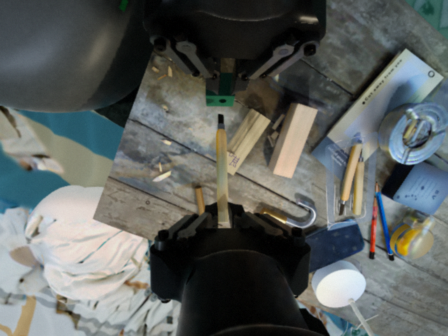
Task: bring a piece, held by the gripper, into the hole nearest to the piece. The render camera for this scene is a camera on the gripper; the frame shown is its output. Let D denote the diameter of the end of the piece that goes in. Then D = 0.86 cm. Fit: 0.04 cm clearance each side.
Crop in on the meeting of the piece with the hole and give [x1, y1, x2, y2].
[160, 60, 260, 160]
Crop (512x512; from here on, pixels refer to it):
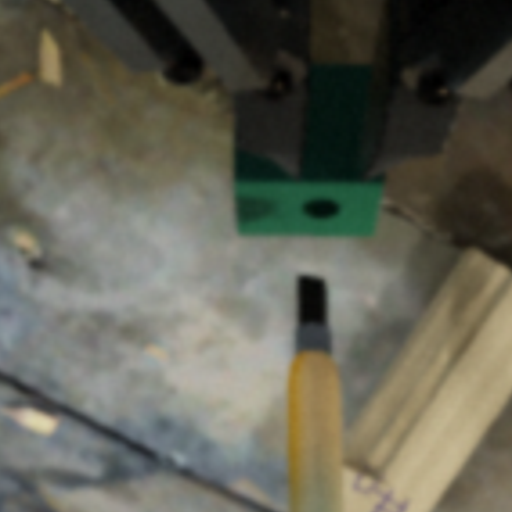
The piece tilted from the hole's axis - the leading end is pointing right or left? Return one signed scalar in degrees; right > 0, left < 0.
0
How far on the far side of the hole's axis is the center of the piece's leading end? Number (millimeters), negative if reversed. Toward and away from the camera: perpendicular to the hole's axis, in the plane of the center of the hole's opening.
-2.4
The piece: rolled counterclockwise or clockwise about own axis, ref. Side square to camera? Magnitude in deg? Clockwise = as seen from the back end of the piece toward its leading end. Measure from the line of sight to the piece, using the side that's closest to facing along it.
Hard to tell from this view: probably between 47° clockwise and 1° clockwise. A closer look or another angle would help.
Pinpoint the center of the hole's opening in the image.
[321, 208]
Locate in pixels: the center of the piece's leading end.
[311, 275]
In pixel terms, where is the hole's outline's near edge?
[321, 198]
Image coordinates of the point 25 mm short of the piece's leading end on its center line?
[313, 376]
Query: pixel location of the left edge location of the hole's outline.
[301, 209]
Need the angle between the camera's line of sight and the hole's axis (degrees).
61
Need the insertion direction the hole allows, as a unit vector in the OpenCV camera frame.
[-0.01, -0.98, 0.19]
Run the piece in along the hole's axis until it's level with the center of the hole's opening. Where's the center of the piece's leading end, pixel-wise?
[310, 203]
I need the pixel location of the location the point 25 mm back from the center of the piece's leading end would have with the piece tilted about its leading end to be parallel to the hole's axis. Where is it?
[312, 376]
